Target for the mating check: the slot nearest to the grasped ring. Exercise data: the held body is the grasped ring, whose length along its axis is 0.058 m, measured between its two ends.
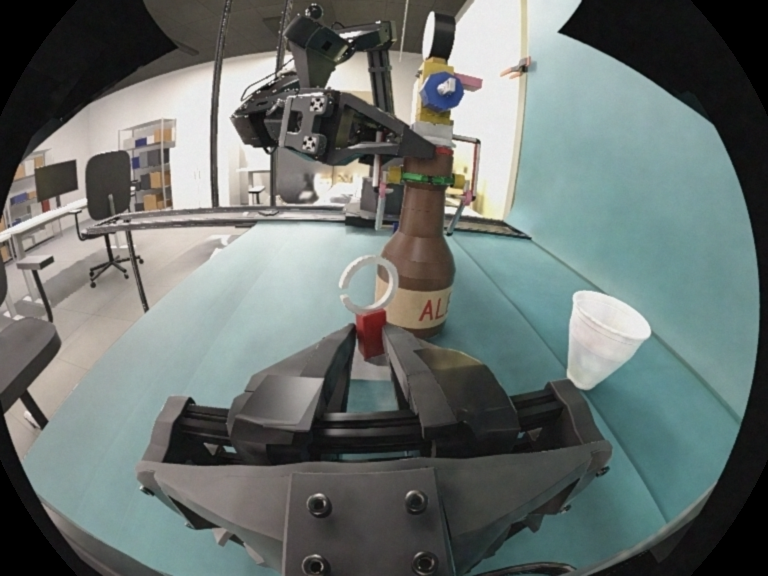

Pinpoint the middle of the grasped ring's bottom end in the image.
(372, 352)
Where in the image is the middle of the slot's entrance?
(388, 359)
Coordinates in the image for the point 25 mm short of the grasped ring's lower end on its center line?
(370, 314)
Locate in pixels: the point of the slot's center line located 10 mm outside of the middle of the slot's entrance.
(389, 346)
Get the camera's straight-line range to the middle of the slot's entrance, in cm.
17.5 cm
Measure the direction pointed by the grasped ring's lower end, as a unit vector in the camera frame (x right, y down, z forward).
[0.02, 0.90, 0.44]
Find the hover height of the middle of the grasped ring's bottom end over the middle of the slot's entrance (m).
0.0077 m
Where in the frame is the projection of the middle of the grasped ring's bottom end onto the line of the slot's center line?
(389, 349)
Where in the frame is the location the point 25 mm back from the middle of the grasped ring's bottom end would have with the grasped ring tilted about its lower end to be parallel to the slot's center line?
(375, 314)
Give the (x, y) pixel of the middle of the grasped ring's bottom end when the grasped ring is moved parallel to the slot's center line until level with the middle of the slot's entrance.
(371, 362)
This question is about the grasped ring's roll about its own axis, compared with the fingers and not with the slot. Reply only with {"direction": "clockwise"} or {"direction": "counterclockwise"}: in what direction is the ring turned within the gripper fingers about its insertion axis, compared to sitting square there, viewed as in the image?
{"direction": "counterclockwise"}
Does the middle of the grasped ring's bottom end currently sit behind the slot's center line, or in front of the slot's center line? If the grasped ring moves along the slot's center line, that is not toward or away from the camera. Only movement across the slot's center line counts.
In front
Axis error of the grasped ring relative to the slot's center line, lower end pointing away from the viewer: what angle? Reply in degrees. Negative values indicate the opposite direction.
0
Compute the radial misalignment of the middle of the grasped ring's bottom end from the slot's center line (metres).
0.0100 m
